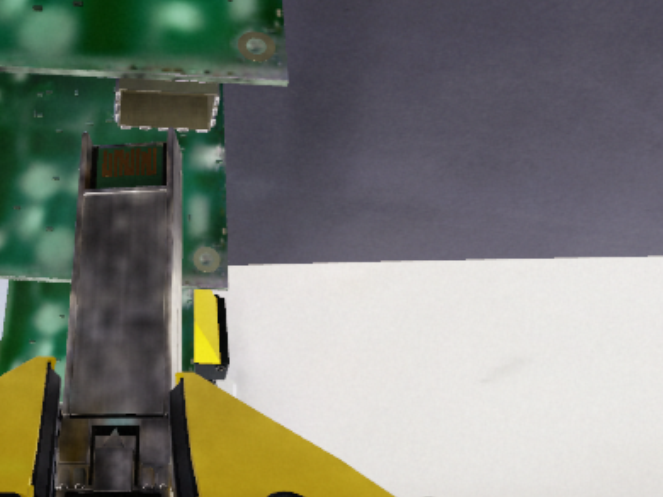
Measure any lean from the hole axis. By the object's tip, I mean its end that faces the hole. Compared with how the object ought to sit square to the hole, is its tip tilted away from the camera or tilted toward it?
Toward it
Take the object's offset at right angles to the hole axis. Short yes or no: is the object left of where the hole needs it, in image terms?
Yes
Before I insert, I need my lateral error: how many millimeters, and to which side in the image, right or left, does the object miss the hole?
4.8 mm, left
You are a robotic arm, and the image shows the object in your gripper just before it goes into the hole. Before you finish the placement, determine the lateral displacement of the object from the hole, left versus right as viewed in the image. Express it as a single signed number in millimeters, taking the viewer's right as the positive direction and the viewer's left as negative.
-4.8 mm
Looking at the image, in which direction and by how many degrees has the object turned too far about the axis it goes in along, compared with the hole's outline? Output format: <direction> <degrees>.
counterclockwise 12
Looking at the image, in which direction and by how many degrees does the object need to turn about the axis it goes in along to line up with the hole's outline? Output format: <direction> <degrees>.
clockwise 12
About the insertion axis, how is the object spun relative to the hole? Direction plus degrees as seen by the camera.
CCW 12°
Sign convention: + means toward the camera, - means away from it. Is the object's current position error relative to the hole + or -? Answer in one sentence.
The error is +.
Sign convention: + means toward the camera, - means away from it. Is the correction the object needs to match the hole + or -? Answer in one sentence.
The correction is -.
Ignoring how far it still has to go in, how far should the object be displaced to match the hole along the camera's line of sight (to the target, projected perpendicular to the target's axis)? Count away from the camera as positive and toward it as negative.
+1.7 mm
